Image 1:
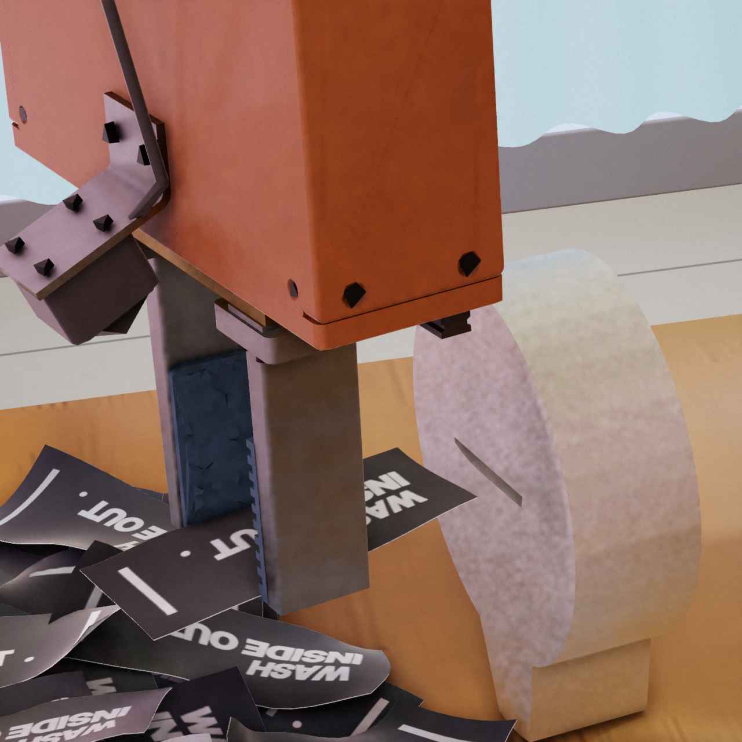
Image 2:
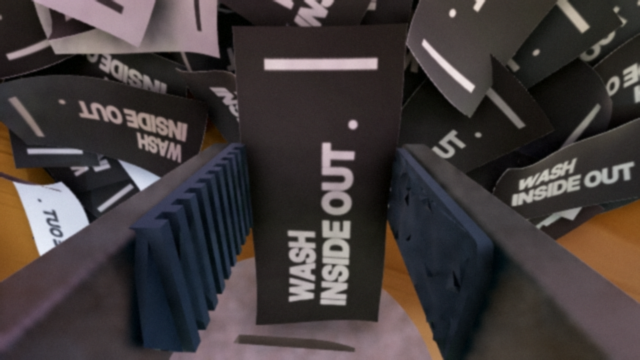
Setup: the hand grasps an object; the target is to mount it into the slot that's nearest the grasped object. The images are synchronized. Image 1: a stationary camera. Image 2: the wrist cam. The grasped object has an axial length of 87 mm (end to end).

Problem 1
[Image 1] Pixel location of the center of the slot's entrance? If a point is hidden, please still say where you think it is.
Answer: (488, 472)
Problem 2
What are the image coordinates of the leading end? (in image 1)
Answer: (440, 473)
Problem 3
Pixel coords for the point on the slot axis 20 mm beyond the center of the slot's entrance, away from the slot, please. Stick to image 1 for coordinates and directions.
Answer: (410, 492)
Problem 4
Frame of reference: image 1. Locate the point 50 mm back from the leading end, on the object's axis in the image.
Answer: (257, 548)
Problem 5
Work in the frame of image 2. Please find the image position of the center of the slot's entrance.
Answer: (295, 342)
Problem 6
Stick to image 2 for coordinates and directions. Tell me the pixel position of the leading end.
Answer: (317, 323)
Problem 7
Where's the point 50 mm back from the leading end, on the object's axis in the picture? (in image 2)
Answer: (317, 178)
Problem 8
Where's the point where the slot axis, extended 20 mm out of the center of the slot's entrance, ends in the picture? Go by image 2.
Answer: (302, 299)
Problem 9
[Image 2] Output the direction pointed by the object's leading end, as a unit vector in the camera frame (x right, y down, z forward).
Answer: [0.00, 0.95, 0.31]
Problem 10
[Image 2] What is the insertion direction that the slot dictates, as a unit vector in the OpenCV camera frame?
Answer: [-0.14, 0.92, 0.38]
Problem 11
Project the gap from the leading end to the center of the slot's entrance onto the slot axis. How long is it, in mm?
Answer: 9.9 mm
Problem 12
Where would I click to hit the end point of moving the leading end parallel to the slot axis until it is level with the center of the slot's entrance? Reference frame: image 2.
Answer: (313, 343)
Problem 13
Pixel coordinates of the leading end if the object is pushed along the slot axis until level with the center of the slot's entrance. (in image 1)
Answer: (478, 464)
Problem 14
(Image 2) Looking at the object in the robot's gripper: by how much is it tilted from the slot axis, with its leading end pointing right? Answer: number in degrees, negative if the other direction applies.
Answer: +8
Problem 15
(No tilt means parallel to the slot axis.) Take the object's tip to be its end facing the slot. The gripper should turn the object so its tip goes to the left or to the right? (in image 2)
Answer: So the tip goes to the left.
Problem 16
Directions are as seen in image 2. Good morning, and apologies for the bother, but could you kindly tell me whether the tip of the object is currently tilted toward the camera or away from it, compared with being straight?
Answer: Toward
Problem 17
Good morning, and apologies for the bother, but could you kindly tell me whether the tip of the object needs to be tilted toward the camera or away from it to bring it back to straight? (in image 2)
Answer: Away
